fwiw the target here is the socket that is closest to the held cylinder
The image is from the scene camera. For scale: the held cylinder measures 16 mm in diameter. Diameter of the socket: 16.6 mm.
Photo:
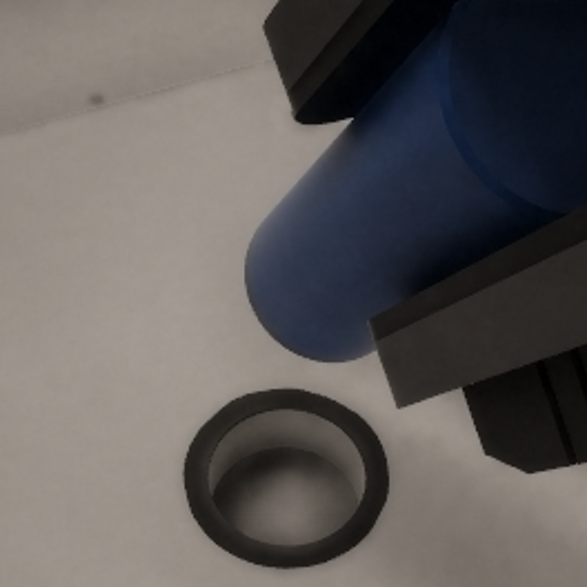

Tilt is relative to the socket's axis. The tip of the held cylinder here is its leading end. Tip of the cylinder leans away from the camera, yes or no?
Yes
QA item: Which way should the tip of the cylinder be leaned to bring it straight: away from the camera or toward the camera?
The tip should be leaned 22° toward the camera.
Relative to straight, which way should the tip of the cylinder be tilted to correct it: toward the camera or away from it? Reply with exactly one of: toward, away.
toward
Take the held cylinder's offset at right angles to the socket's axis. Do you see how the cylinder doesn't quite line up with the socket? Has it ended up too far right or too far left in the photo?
It's ended up too far right.
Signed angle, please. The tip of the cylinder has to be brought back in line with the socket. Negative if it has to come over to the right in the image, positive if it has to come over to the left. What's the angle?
-15°
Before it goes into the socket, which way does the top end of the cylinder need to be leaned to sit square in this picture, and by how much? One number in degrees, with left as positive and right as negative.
15°
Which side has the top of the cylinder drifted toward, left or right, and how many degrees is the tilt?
Right, 15°
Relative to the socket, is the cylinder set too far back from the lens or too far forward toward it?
Too far back from the lens, 9 mm.
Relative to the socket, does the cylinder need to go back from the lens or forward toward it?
Forward toward the lens, 9 mm.
